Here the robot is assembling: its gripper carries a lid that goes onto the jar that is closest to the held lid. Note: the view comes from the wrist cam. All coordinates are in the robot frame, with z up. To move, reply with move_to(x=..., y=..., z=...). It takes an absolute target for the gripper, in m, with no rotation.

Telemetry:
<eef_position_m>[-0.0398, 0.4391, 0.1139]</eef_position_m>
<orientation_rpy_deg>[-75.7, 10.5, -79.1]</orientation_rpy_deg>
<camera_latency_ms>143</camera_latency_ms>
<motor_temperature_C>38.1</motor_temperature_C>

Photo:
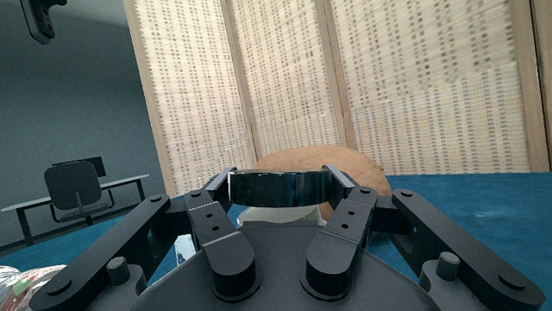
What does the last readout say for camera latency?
143 ms
